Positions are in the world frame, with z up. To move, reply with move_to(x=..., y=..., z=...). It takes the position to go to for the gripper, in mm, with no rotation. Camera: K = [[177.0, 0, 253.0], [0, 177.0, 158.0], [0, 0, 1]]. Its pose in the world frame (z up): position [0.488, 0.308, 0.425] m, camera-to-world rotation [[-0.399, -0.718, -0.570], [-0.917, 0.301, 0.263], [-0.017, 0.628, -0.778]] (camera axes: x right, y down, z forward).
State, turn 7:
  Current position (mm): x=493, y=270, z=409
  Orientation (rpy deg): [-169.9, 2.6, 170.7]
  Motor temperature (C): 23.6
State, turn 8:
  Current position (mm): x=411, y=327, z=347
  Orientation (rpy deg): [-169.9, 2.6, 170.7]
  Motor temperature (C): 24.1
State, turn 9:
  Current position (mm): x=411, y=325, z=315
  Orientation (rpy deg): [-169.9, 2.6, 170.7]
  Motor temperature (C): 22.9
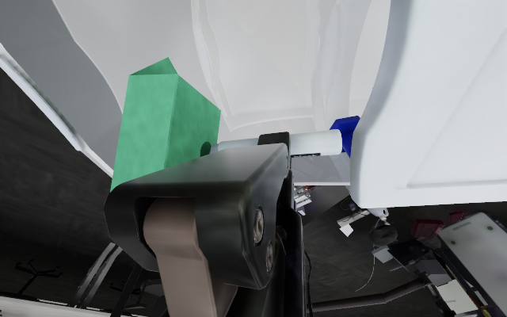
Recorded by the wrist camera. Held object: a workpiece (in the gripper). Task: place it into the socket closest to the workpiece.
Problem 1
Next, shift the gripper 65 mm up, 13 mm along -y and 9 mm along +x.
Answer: move_to(x=420, y=312, z=380)
